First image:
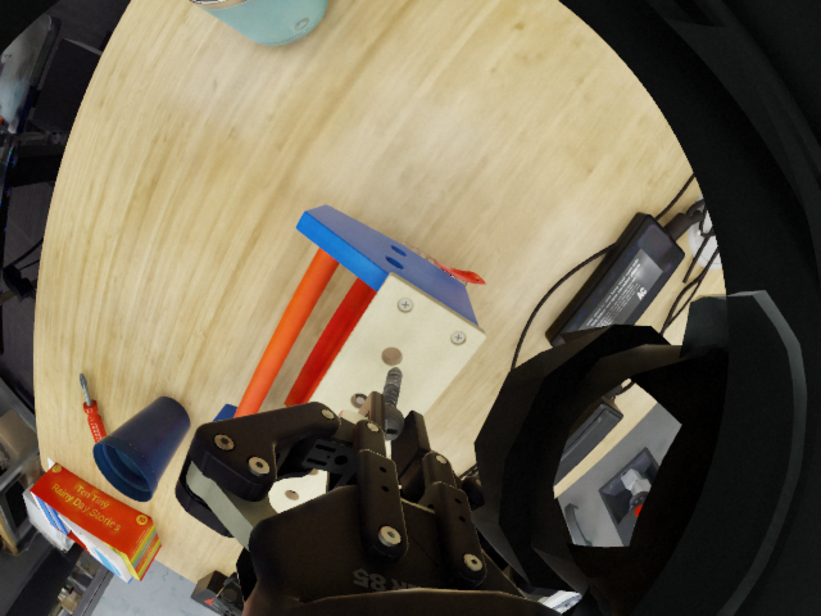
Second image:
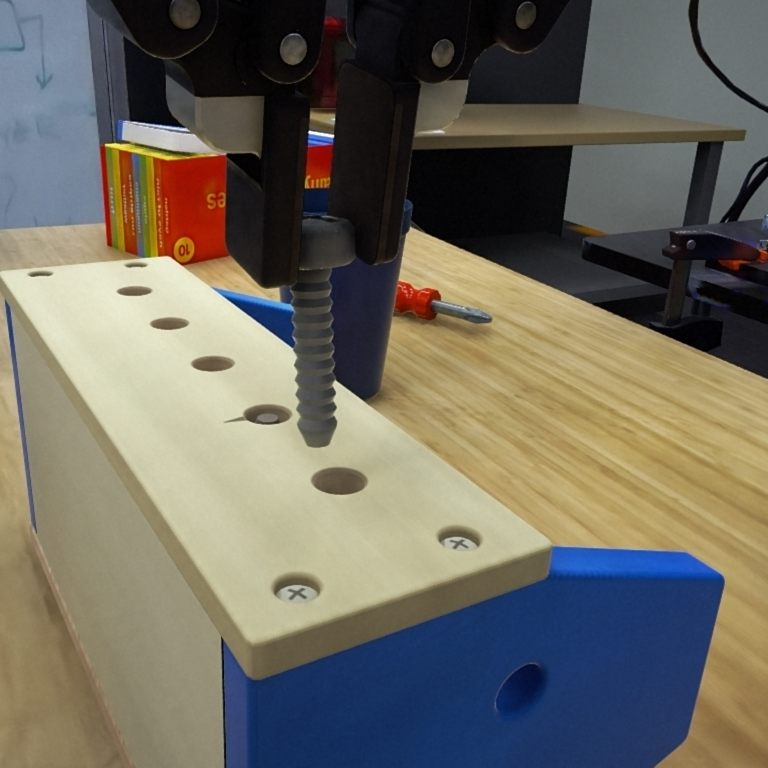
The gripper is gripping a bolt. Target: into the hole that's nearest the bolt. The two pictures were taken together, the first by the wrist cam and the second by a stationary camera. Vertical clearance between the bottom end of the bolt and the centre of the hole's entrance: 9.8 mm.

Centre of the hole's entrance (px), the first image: (391, 356)
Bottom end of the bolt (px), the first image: (395, 370)
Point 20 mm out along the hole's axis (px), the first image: (389, 373)
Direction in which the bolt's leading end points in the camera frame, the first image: [0.10, -0.44, 0.89]
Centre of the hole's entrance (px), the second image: (339, 480)
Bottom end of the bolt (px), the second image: (318, 443)
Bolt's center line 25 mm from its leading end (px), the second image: (313, 335)
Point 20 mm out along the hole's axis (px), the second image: (342, 401)
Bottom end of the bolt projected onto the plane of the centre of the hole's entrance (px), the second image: (317, 481)
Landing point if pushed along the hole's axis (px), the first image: (397, 362)
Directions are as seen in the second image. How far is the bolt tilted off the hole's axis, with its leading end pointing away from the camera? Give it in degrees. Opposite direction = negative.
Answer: -6
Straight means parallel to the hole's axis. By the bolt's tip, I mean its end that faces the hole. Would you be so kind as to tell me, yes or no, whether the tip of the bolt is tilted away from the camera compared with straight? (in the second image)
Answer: No
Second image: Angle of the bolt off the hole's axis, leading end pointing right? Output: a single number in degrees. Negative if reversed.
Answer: +4
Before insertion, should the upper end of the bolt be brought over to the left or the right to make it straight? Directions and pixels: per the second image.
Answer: right
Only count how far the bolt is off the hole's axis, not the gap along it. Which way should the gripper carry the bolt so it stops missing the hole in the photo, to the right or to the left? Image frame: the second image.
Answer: It should carry it to the right.
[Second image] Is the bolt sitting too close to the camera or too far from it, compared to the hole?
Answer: Too close
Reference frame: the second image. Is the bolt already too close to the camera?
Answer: Yes
